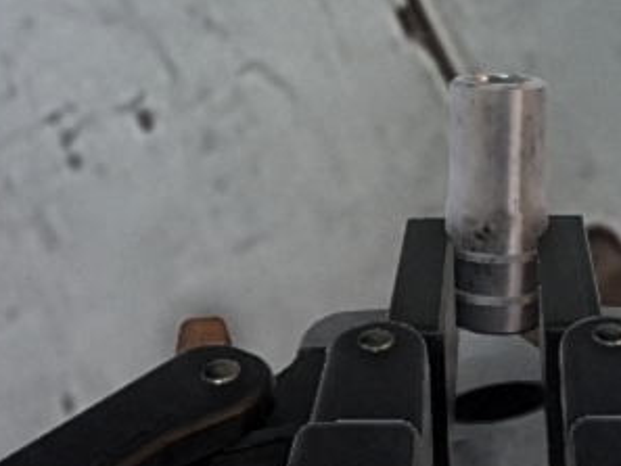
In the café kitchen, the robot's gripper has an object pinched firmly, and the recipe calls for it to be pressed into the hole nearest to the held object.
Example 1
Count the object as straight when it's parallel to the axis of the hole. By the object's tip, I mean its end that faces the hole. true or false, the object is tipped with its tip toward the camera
false

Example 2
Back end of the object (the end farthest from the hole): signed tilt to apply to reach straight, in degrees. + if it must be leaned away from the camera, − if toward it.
8°

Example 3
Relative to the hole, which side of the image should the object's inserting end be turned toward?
Right

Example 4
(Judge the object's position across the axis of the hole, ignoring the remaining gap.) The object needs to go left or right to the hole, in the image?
Left
